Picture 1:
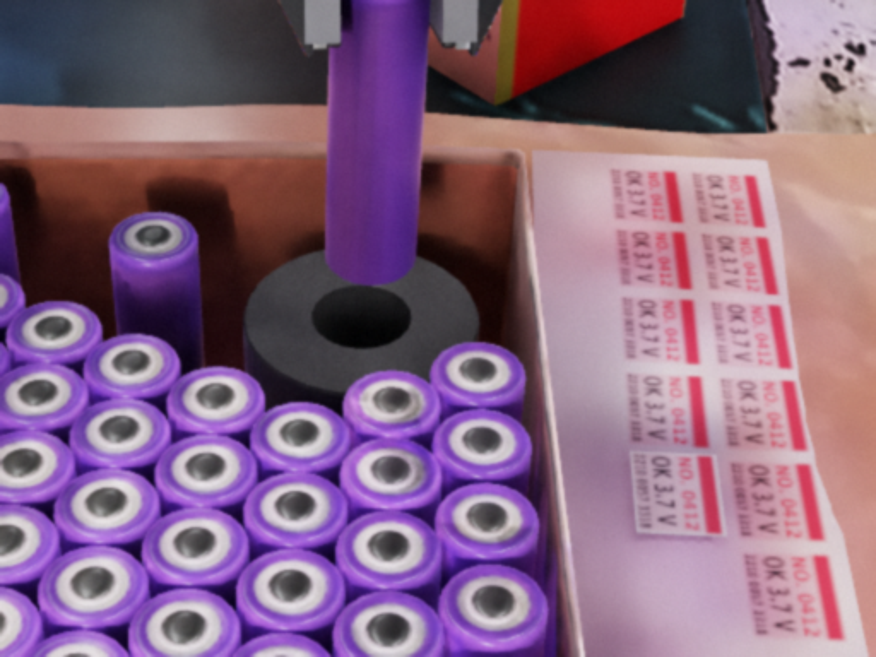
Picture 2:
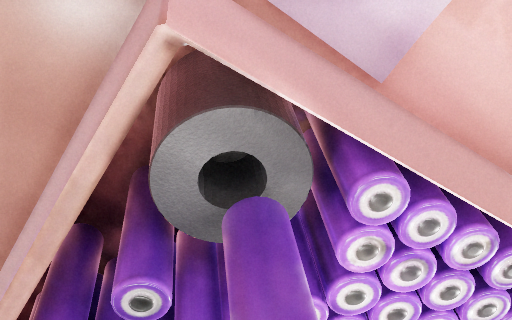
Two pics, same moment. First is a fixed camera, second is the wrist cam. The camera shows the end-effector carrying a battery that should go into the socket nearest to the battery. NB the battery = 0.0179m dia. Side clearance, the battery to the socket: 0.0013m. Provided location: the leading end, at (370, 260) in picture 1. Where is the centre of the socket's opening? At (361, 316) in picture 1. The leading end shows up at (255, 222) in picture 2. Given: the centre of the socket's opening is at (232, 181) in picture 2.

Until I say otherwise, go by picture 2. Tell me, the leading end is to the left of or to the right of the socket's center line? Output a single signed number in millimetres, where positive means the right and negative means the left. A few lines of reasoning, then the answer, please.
Leading end at (255, 222), socket at (232, 181)
Gap along the axis ≈ 18.2 mm
Pushed straight in, it lands at (248, 183)
Its miss has a component of 14.8 px to the right
Scale that way ≈ 3.38 px/mm
Offset = 14.8 / 3.38 = 4.4 mm
Answer: 4.4
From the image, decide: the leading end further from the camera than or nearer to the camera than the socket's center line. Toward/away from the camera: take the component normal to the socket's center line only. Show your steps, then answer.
Picture 2: leading end at (255, 222), socket at (232, 181)
Picture 1: leading end at (370, 260), socket at (361, 316)
Let g be the gap along the axis, d the offset away from picture 2's camera, and s the offset to the right in picture 2
s ≈ 4.4 mm
In picture 2 it looks 11.6 mm out along the axis: 0.57 g + 0.82 d - 0.02 s = 11.6
In picture 1 it looks 11.2 mm out along the axis: 0.77 g - 0.41 d - 0.48 s = 11.2
Solving: g = 18.2 mm, d = 1.6 mm
Answer: Further
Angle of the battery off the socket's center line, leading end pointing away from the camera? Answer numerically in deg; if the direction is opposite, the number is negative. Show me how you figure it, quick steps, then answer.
If it were straight, the battery would be seen about 39° from end-on
It's seen about 38° from end-on
Its tail end leans 39 - 38 = 1° nearer to the camera, so its leading end points further from the camera
Answer: 1
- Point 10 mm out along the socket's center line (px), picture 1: (362, 278)
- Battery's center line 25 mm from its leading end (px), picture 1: (374, 155)
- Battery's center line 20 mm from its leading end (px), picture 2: (265, 274)
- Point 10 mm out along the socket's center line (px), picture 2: (235, 201)
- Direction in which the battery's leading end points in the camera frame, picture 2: [-0.12, -0.51, 0.85]
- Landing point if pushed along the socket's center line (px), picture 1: (368, 330)
